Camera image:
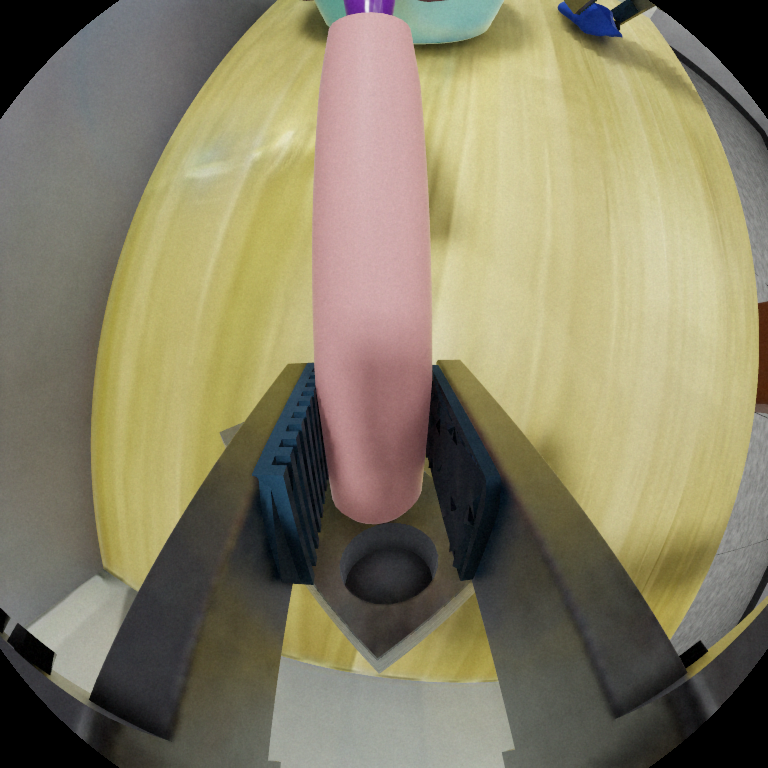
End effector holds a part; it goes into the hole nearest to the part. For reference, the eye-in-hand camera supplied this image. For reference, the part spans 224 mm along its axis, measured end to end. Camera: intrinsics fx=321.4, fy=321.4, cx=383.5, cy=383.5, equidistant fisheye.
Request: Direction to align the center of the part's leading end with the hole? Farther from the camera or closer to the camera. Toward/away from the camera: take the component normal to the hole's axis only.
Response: closer
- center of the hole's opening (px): (388, 561)
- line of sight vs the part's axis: 42°
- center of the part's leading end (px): (377, 497)
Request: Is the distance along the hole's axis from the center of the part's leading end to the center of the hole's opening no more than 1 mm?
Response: no
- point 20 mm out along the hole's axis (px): (389, 518)
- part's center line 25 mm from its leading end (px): (374, 419)
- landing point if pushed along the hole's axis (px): (378, 515)
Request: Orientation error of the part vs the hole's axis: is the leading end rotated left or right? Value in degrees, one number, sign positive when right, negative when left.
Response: 1
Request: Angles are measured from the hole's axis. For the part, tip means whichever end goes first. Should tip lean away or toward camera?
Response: away
